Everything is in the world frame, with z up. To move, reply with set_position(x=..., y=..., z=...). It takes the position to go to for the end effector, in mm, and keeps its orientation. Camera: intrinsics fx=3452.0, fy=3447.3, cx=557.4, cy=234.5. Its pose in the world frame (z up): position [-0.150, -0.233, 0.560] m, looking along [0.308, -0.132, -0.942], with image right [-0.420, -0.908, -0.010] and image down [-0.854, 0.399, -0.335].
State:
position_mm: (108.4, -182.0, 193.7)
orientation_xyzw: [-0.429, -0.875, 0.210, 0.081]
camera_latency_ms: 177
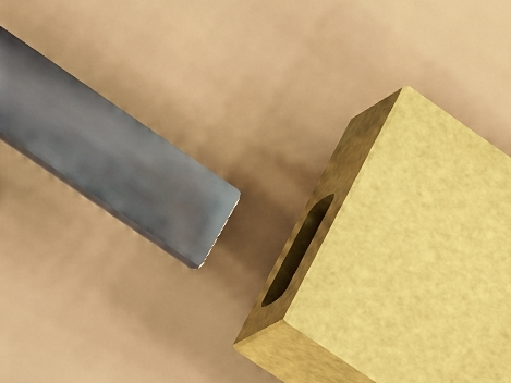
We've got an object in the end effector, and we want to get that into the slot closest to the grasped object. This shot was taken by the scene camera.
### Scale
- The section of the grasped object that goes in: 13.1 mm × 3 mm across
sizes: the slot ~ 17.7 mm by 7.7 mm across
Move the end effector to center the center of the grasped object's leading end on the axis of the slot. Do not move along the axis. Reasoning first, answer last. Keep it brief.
Now at (108.4, -182.0, 193.7)
Move by (-2.9, -4.0, 8.7)
x: 108.4 - 2.9 = 105.5
y: -182.0 - 4.0 = -186.0
z: 193.7 + 8.7 = 202.4
Final answer: set_position(x=105.5, y=-186.0, z=202.4)
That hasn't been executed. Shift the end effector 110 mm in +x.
set_position(x=218.4, y=-182.0, z=193.7)
